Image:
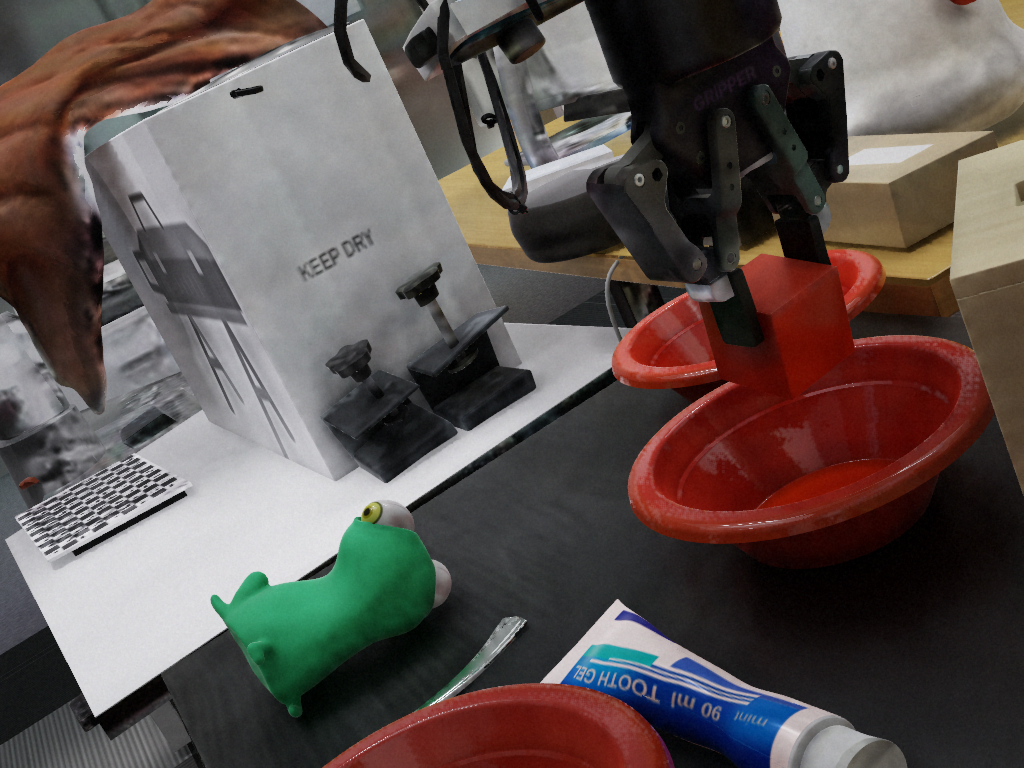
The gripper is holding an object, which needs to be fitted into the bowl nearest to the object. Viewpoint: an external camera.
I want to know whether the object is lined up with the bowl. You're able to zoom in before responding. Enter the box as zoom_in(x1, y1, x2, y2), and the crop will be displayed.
zoom_in(524, 230, 1024, 730)
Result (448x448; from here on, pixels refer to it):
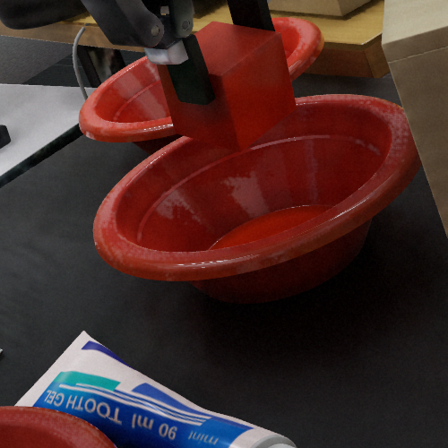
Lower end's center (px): [235, 121]
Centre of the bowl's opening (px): [247, 172]
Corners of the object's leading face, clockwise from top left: [174, 134], [230, 92], [297, 108], [240, 153]
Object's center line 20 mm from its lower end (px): [227, 89]
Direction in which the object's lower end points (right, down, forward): [0.32, 0.83, 0.46]
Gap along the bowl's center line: 21.9 mm
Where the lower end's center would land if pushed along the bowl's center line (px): [249, 156]
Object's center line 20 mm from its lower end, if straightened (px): [222, 88]
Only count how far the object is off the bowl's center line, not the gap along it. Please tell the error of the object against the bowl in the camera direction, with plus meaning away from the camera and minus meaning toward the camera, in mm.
+18.8 mm
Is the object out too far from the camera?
Yes
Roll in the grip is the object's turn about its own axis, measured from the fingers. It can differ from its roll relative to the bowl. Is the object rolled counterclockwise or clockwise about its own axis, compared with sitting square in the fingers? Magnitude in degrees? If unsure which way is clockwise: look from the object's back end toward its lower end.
1° clockwise
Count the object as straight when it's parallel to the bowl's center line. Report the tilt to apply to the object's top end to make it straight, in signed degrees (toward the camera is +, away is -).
-9°
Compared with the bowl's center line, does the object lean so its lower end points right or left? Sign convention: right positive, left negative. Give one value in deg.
-6
